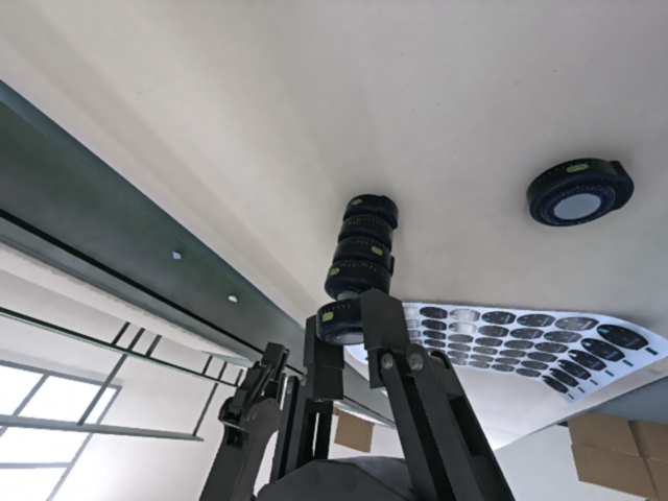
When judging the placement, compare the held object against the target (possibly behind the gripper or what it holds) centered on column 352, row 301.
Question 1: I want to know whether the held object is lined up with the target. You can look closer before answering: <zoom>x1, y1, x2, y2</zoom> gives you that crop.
<zoom>280, 250, 390, 360</zoom>
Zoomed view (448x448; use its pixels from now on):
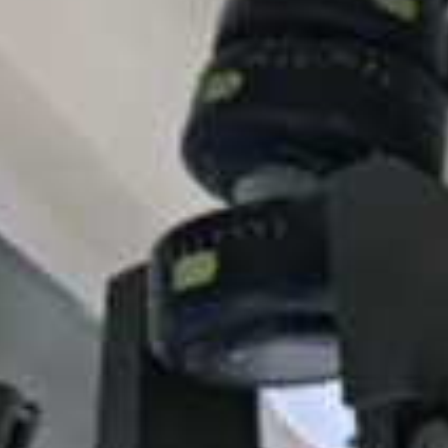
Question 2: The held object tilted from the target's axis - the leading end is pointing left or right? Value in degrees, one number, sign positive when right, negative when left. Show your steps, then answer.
Leading end at x=288, y=247
10 mm back along its center line: x=297, y=340
If it were straight, that would be at x=269, y=337
The difference has a component of 27.2 px right
At about 9.7 px/mm, that's 27.2 / 9.7 = 2.8 mm
Its back end leans asin(2.8 / 10) = 16° that way, so its leading end points left
Answer: -16
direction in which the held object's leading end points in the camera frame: [-0.05, -0.83, 0.56]
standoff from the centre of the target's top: 5.1 mm
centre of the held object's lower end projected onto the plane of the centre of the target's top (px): x=296, y=204
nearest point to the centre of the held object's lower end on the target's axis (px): x=285, y=252
